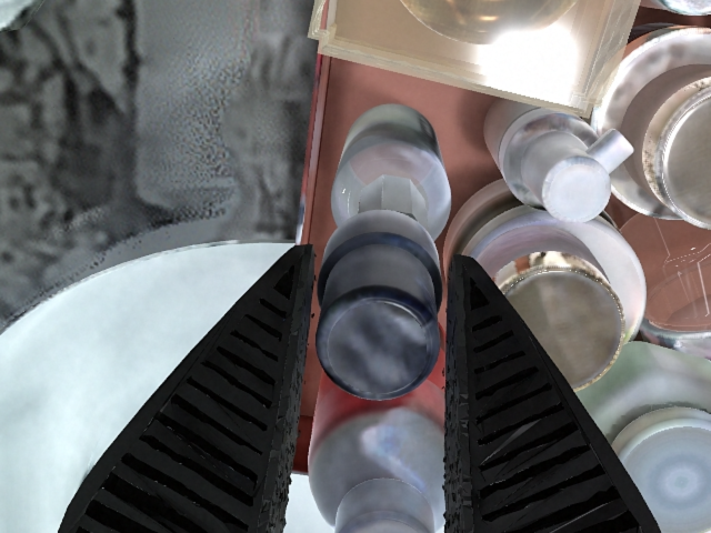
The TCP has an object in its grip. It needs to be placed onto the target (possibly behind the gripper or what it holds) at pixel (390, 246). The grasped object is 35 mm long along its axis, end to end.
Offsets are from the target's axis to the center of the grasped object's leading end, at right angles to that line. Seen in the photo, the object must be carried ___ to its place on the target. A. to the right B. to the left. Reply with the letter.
A
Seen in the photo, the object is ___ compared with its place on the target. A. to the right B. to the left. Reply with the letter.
B
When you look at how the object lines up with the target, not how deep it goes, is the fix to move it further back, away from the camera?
Yes
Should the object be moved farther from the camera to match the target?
Yes
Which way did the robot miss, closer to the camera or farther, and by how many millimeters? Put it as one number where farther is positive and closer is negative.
-3 mm
